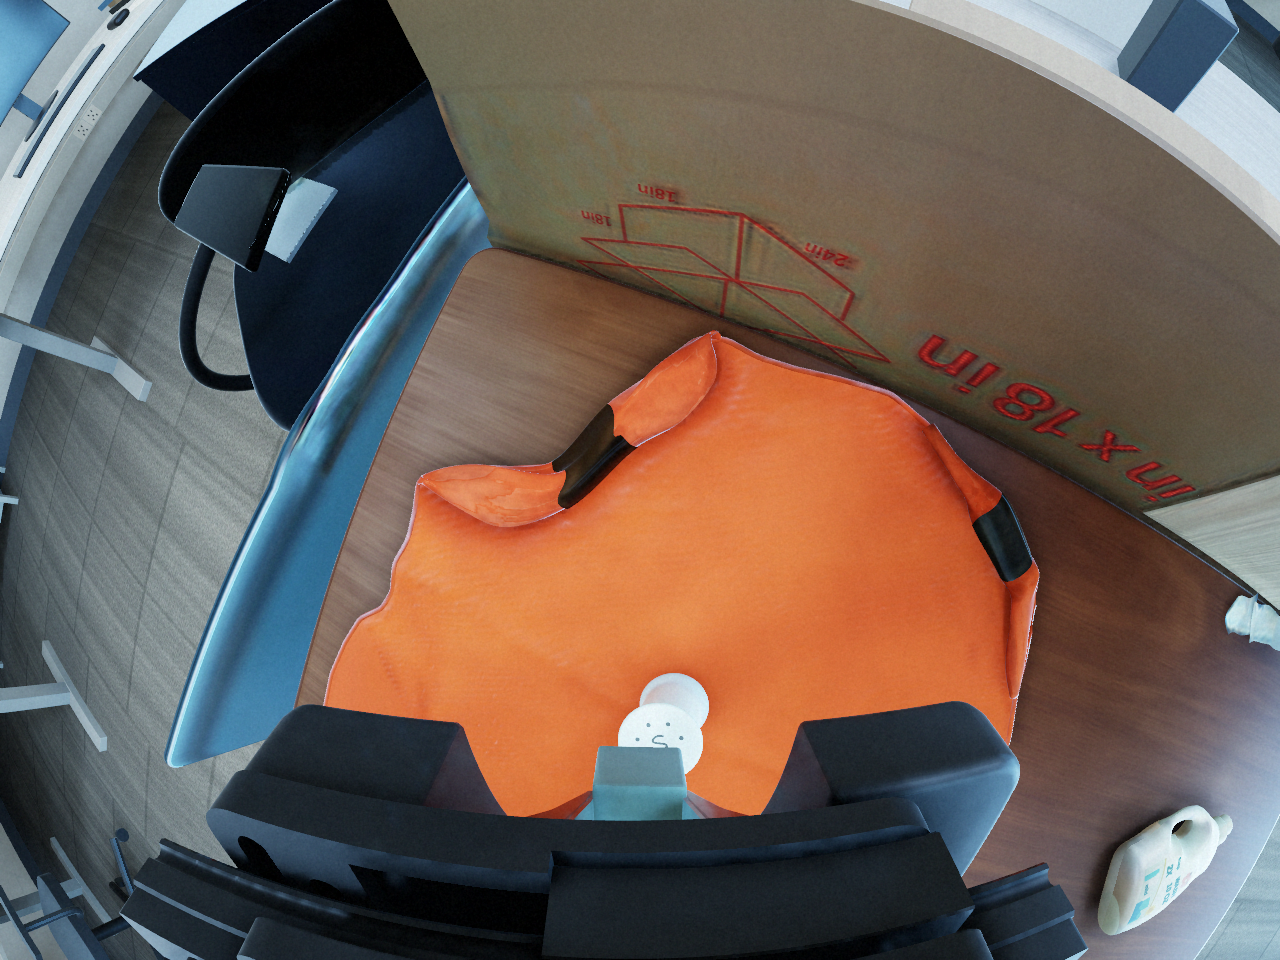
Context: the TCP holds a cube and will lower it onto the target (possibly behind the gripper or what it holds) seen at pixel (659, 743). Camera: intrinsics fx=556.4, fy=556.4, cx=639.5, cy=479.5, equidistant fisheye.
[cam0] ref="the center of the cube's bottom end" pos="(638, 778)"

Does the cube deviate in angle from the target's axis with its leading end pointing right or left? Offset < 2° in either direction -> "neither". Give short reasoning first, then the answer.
Leading end at (638, 778)
20 mm back along its center line: (638, 816)
If it were straight, that would be at (626, 806)
The difference has a component of 15.0 px right
At about 3.8 px/mm, that's 15.0 / 3.8 = 3.9 mm
Its tail end leans asin(3.9 / 20) = 11° that way, so its leading end points left
Answer: left
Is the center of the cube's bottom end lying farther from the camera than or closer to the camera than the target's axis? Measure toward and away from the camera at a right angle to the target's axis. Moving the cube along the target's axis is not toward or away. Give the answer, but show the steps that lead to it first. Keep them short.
Leading end at (638, 778), target at (659, 743)
Gap along the axis ≈ 27.5 mm
Pushed straight on, it lands at (651, 747)
Its miss has a component of 6.8 px farther from the camera
Scale that way ≈ 2.66 px/mm
Offset = 6.8 / 2.66 = 2.6 mm
Answer: farther
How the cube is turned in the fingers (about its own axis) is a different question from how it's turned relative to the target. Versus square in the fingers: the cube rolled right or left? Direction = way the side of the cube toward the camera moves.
right
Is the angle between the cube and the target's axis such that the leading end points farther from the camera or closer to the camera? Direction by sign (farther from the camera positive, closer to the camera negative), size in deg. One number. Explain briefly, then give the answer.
Leading end at (638, 778)
20 mm back along its center line: (638, 816)
If it were straight, that would be at (626, 806)
The difference has a component of 5.5 px farther from the camera
At about 3.19 px/mm, that's 5.5 / 3.19 = 1.7 mm
Its tail end leans asin(1.7 / 20) = 5° that way, so its leading end points closer to the camera
Answer: -5
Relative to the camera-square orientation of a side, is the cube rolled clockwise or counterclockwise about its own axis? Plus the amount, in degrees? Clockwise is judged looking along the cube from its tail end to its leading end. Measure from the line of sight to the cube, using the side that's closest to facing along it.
1° clockwise
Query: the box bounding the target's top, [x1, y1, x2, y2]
[617, 703, 702, 781]
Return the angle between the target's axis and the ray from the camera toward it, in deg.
21
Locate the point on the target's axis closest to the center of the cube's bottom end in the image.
(648, 773)
